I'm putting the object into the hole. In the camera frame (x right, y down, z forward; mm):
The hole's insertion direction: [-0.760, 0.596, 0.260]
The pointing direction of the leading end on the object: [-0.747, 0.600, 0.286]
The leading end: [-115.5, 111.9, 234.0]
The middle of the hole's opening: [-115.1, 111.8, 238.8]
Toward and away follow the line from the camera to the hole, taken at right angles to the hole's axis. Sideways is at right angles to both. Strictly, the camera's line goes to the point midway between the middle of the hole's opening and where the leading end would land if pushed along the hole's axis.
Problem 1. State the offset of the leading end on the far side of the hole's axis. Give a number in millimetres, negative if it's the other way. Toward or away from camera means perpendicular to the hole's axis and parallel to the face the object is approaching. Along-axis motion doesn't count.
-4.7

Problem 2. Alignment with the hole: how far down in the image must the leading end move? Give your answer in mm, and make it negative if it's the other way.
-0.2

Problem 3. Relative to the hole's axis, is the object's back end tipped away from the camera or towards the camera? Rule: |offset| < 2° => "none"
none
